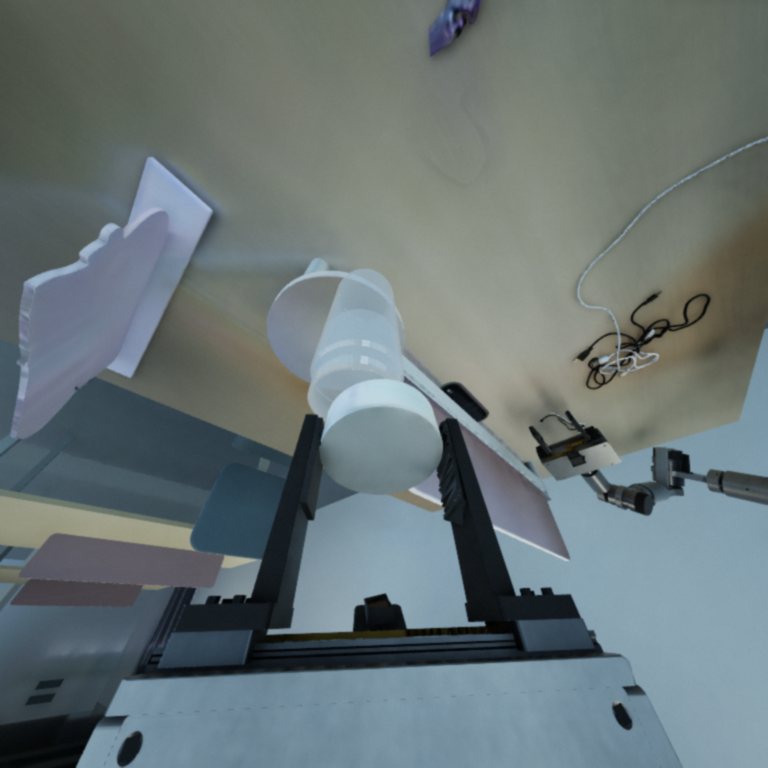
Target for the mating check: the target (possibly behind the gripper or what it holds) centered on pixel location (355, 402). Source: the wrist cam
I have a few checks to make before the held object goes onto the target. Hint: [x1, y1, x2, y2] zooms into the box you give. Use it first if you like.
[240, 320, 460, 540]
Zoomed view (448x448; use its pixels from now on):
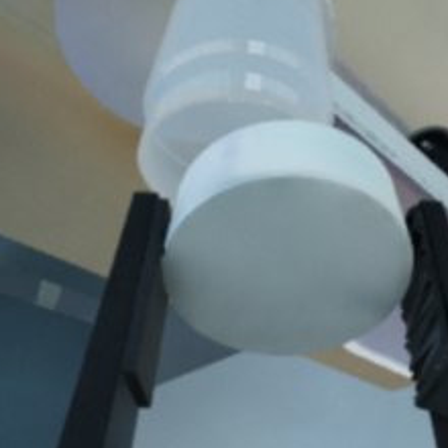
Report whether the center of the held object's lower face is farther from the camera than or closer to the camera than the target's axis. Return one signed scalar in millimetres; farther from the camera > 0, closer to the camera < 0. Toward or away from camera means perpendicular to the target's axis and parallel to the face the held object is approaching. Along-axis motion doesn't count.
1.7
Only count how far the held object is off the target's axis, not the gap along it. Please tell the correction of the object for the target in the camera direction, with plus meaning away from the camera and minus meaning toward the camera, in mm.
-1.7 mm
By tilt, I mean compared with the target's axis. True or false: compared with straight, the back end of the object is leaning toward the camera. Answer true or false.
true
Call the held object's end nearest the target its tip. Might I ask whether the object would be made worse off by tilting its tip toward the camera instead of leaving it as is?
No
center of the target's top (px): (235, 168)
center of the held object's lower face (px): (286, 214)
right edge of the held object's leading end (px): (393, 216)
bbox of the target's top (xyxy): [138, 97, 329, 222]
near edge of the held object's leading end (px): (293, 119)
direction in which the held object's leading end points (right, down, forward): [-0.04, -0.50, 0.86]
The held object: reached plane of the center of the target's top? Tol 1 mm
no
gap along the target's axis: 17.2 mm
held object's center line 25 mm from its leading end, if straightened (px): (288, 287)
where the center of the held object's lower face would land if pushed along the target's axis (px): (286, 173)
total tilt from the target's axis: 15 degrees
